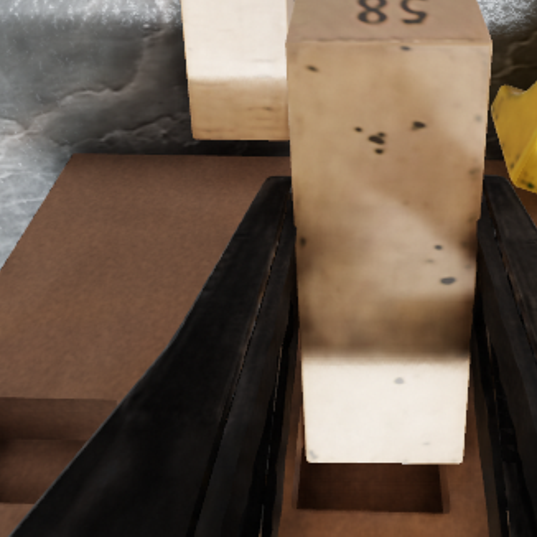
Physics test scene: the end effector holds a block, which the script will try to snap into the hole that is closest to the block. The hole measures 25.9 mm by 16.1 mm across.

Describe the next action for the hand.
Move the block 1.9 mm left and 1.0 mm away from the camera. Then guide it straight in.
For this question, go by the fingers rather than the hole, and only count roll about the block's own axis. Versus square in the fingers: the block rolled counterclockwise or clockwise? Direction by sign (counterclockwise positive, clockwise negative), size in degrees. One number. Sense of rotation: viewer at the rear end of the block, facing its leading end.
+1
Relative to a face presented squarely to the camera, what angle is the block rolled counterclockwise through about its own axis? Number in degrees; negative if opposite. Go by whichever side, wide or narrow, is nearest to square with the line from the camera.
+2
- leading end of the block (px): [383, 414]
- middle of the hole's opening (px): [370, 454]
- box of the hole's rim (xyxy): [290, 403, 450, 513]
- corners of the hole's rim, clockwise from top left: [300, 403], [440, 406], [450, 513], [290, 510]
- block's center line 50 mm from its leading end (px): [385, 170]
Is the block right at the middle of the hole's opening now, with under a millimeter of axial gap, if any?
no
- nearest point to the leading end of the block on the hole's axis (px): [371, 407]
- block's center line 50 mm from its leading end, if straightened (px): [389, 171]
